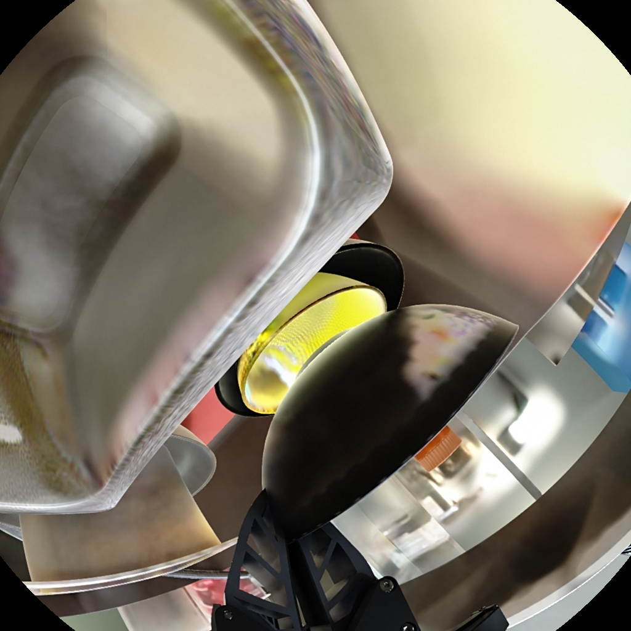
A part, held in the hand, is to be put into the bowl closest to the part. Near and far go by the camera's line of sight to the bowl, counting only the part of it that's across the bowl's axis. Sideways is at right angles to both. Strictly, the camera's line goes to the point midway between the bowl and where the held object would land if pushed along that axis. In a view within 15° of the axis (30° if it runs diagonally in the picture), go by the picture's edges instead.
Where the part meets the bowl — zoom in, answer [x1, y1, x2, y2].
[170, 250, 410, 490]
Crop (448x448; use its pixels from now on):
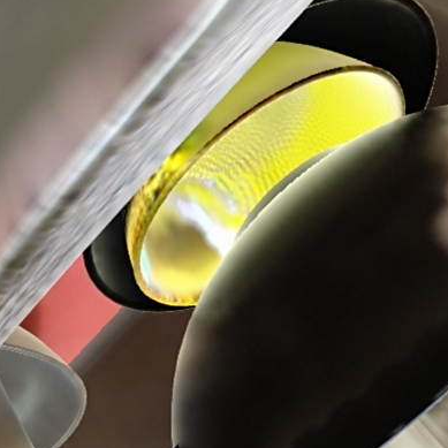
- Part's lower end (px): [304, 214]
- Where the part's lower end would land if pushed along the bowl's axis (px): [291, 199]
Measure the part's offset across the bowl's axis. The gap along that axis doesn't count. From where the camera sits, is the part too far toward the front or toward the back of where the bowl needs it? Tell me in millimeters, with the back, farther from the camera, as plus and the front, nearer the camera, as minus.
+3.7 mm
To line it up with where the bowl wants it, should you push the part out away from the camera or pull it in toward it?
Pull in
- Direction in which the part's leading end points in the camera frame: [-0.60, -0.60, 0.54]
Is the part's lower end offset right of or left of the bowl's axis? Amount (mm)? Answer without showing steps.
Right, 3.2 mm
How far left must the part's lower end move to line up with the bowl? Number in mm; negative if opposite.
3.2
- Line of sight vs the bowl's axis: 65°
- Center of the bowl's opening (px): [281, 201]
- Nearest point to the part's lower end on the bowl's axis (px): [294, 217]
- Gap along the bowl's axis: 7.5 mm
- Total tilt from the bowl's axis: 1°
